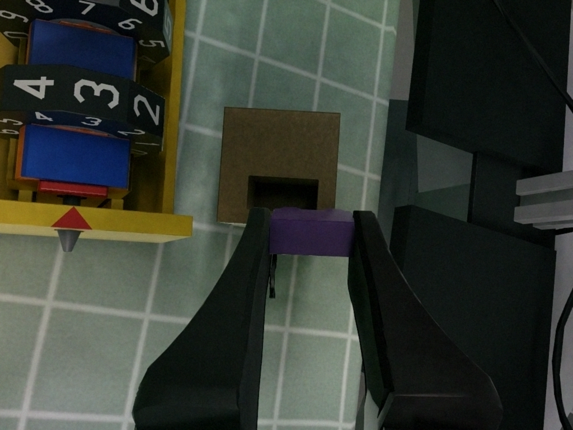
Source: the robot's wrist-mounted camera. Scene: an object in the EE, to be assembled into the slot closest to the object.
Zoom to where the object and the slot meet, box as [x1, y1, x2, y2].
[220, 90, 460, 330]
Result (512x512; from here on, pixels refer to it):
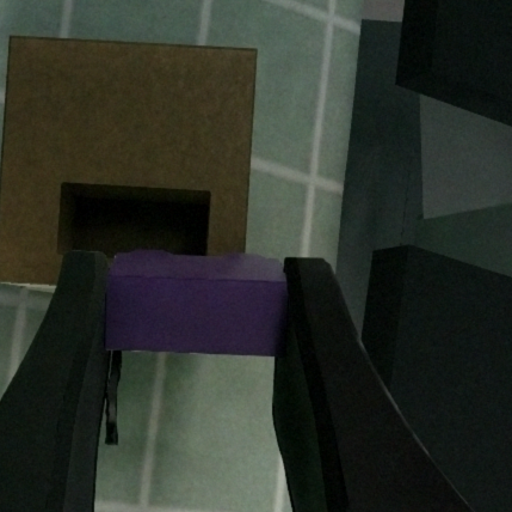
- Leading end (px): (196, 261)
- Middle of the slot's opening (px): (133, 222)
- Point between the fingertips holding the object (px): (195, 318)
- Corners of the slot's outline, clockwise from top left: (61, 182), (211, 190), (206, 264), (56, 254)
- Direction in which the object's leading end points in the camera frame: [0.05, -0.17, 0.98]
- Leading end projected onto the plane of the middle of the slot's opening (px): (196, 263)
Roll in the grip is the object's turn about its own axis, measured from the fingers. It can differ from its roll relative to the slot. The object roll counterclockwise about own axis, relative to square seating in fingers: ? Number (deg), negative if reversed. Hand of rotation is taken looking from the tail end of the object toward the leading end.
-1
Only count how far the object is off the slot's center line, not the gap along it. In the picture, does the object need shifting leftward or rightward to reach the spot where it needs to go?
It needs shifting leftward.
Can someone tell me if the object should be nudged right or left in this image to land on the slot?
It should be nudged left.
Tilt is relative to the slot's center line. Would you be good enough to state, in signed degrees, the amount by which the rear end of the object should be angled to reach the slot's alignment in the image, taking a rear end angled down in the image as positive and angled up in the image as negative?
-12°
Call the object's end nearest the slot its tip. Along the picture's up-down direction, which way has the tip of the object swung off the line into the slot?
Upward
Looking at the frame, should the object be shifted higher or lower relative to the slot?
Higher
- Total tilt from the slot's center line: 12°
